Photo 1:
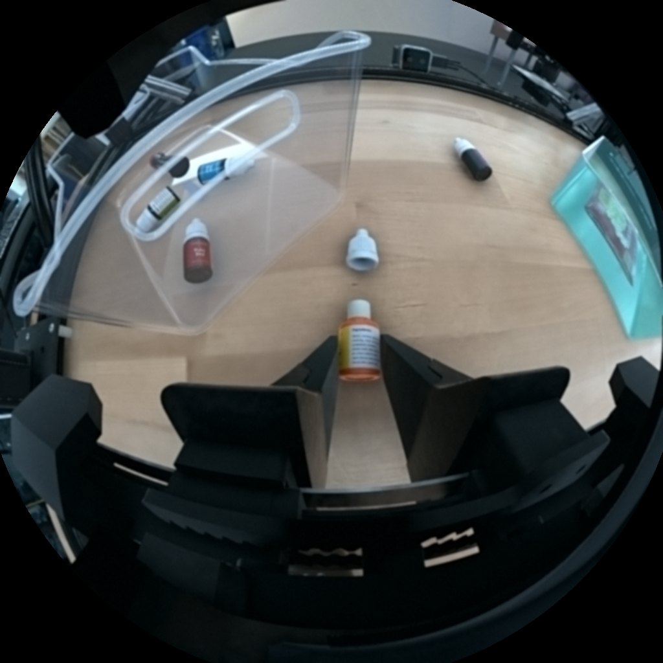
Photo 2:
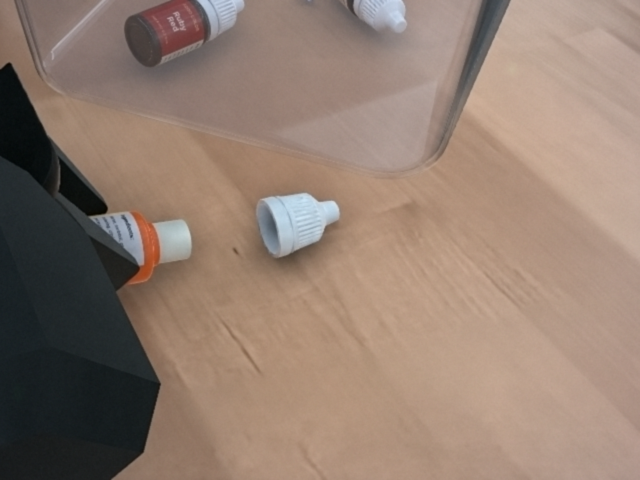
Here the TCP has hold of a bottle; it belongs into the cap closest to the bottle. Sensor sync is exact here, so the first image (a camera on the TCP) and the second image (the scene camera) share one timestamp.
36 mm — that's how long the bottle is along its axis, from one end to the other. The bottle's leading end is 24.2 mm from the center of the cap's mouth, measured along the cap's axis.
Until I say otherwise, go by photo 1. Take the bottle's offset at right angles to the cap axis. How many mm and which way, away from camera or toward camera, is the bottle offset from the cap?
3 mm toward the camera.
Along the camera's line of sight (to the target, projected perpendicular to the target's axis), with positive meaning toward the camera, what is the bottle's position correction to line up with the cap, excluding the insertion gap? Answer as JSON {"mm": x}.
{"mm": -3}
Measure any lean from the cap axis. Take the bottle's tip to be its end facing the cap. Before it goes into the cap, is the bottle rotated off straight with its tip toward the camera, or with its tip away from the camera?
It's rotated with its tip away from the camera.
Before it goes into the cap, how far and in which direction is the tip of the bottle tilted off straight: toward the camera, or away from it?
10.2° away from the camera
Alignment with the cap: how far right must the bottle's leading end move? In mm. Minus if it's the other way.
2
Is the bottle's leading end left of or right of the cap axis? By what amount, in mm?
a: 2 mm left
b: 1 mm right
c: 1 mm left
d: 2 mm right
a
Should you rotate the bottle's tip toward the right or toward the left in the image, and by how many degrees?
Toward the right, 1.8°
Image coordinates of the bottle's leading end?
(358, 305)
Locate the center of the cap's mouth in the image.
(362, 264)
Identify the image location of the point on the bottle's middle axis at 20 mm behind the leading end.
(359, 343)
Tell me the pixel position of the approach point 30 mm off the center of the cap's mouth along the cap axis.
(361, 318)
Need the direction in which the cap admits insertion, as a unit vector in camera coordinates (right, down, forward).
[0.04, -0.98, 0.19]
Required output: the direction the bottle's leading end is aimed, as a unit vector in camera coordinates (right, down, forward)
[0.03, -0.93, 0.36]
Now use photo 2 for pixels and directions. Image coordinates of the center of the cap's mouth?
(268, 228)
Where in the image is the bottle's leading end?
(183, 239)
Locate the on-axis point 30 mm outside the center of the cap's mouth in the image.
(165, 257)
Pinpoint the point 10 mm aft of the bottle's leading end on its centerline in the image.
(148, 244)
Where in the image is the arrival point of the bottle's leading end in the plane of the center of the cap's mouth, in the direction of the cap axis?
(266, 216)
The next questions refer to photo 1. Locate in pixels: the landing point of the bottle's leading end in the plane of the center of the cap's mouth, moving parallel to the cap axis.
(359, 261)
